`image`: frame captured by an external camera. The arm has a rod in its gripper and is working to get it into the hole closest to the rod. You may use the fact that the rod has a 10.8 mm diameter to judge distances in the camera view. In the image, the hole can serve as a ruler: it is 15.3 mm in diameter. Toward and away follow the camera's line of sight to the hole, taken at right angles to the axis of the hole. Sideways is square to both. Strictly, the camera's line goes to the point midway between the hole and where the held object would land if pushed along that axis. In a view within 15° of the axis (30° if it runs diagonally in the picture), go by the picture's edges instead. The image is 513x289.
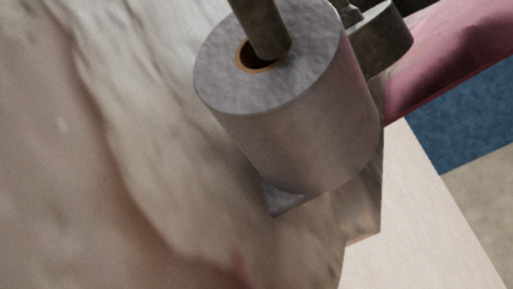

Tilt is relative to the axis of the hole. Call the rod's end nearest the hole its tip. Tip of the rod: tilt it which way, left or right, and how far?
2° to the right

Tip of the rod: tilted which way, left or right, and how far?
2° to the left

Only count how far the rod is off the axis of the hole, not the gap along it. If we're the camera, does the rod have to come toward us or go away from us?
away from us

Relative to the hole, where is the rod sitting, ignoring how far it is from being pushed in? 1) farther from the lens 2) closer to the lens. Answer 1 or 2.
2

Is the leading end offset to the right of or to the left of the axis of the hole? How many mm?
right, 3.1 mm

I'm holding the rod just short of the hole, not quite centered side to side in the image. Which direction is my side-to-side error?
Rightward.

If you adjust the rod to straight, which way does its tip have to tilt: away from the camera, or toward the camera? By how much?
Away from the camera, 3 degrees

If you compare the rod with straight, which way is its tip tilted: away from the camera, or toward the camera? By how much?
Toward the camera, 3 degrees
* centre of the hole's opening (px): (263, 48)
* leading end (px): (274, 47)
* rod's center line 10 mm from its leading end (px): (261, 20)
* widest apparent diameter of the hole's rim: 53 px
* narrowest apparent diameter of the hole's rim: 35 px
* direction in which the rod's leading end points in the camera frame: [0.38, 0.58, 0.72]
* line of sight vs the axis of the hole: 49°
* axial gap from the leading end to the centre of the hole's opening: 3.6 mm
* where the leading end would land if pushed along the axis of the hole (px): (279, 55)
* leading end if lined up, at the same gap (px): (258, 40)
